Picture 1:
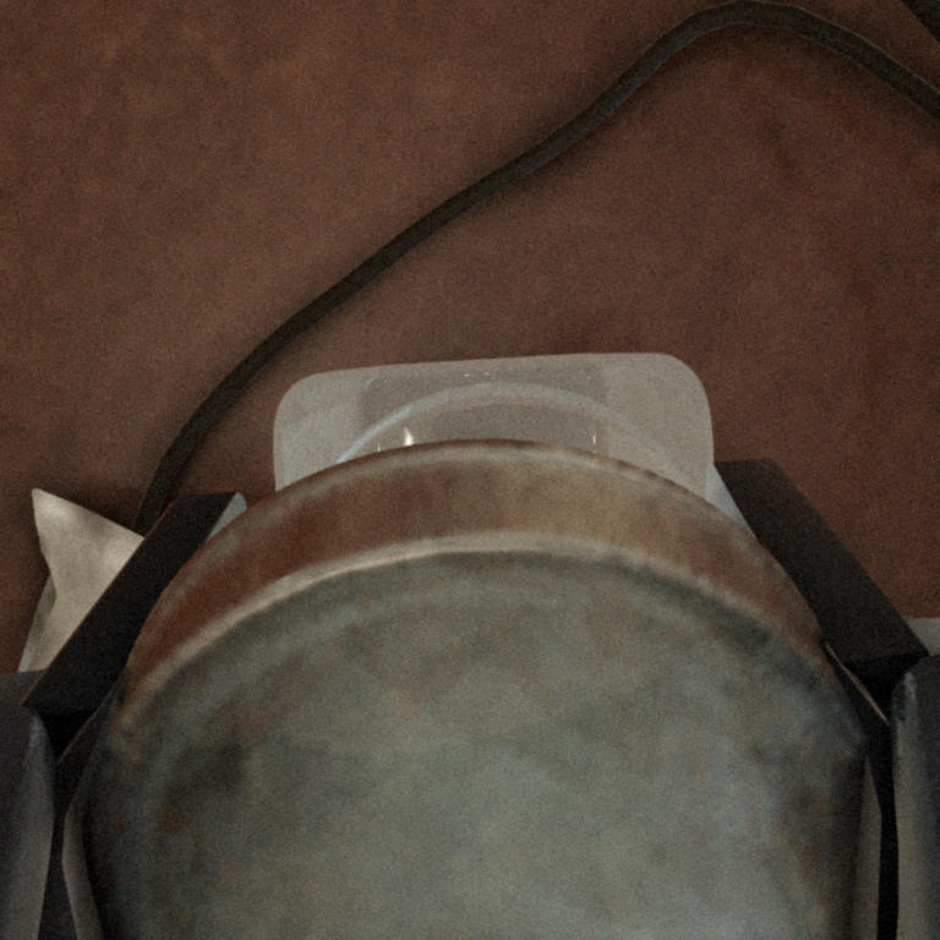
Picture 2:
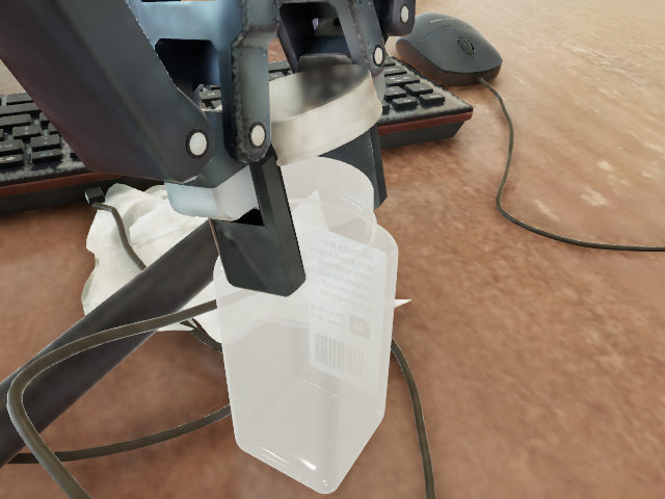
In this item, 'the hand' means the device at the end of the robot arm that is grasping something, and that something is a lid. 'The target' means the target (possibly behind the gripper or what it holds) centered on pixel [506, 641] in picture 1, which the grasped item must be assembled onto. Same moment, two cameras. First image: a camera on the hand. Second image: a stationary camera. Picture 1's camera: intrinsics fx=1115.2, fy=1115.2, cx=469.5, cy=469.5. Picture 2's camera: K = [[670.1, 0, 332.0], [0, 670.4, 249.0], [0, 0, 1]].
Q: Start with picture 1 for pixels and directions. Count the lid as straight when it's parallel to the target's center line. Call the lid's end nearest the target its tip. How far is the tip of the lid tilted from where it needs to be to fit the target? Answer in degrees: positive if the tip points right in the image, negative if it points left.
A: -2°

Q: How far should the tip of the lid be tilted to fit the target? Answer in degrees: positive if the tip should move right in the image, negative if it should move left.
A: +2°

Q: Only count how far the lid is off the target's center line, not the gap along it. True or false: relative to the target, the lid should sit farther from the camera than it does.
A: False

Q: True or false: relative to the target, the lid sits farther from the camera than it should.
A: True

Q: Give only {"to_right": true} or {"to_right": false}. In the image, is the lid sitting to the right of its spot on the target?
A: {"to_right": false}

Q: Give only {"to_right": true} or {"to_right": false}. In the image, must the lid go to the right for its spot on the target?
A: {"to_right": true}

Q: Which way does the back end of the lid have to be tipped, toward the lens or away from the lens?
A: Toward the lens
